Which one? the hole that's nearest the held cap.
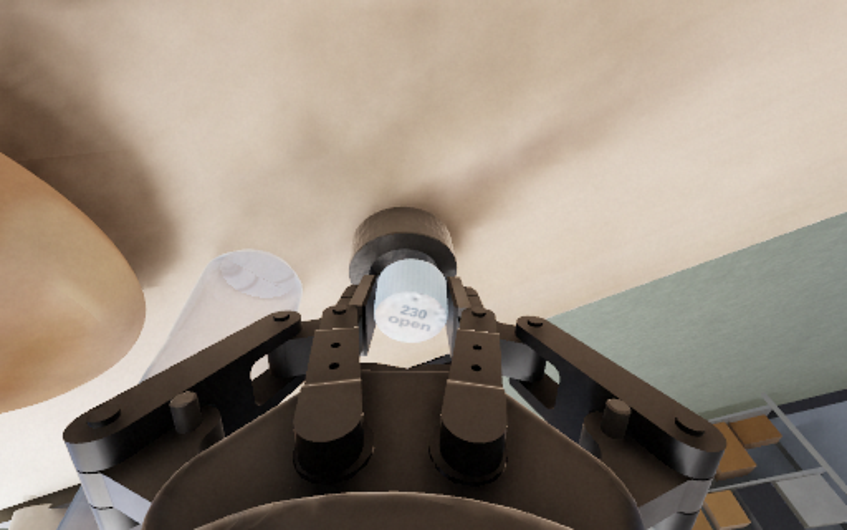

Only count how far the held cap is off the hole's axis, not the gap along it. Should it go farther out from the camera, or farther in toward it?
Farther out from the camera, 4 mm.
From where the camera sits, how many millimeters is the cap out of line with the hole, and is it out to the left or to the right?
4 mm, to the right
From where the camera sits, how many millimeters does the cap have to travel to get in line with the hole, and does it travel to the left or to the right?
4 mm, to the left
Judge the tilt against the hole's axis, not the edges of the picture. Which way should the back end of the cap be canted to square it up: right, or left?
It should be canted right.
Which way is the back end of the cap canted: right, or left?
It's canted left.
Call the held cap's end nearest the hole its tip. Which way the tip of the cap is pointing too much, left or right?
It points too much to the right.
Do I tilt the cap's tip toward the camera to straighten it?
Yes.
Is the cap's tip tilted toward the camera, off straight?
No.
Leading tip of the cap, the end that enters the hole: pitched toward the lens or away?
Away
